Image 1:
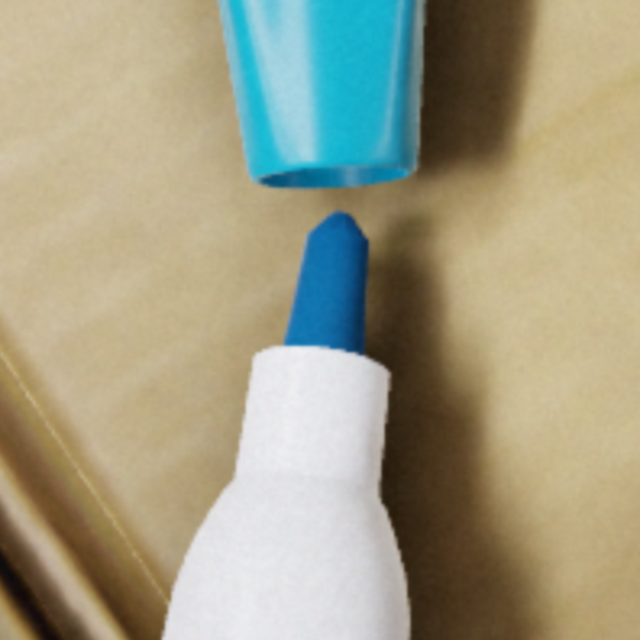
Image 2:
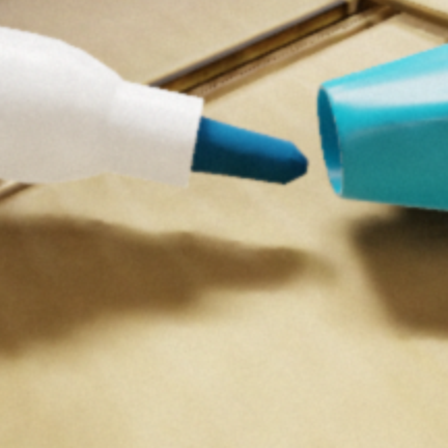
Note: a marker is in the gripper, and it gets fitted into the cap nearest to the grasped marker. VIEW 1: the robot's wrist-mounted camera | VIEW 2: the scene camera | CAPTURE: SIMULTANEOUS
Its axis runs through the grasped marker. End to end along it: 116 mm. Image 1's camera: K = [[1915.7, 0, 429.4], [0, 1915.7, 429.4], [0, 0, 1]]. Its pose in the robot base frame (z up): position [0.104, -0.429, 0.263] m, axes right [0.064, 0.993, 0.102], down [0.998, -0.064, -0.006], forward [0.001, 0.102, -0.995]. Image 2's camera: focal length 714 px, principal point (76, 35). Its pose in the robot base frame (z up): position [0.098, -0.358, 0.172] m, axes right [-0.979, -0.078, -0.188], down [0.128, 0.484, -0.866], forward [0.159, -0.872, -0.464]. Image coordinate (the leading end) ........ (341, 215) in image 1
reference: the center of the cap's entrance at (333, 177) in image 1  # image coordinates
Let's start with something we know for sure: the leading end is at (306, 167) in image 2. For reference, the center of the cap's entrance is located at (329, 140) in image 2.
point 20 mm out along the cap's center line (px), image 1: (351, 449)
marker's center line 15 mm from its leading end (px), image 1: (316, 407)
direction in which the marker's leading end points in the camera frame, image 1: [0.11, -0.96, 0.26]
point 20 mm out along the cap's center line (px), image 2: (141, 159)
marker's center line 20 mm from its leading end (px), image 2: (125, 128)
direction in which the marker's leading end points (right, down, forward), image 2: [0.96, 0.18, -0.21]
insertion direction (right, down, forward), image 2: [0.98, -0.13, -0.16]
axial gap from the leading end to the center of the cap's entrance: 2.5 mm
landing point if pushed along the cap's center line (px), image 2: (331, 164)
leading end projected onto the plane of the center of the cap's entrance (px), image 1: (339, 182)

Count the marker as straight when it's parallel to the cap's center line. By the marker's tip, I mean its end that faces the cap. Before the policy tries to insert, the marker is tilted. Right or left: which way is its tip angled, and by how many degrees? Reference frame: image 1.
Right, 10 degrees

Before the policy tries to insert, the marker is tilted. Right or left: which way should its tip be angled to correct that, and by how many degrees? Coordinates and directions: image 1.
Left, 10 degrees

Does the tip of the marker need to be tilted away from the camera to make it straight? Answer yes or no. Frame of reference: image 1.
no

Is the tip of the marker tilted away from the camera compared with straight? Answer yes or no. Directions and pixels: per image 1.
yes

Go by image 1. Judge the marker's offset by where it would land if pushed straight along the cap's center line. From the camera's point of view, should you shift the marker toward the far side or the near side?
The near side

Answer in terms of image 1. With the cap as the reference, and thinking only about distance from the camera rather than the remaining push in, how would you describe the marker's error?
Further from the camera than the target
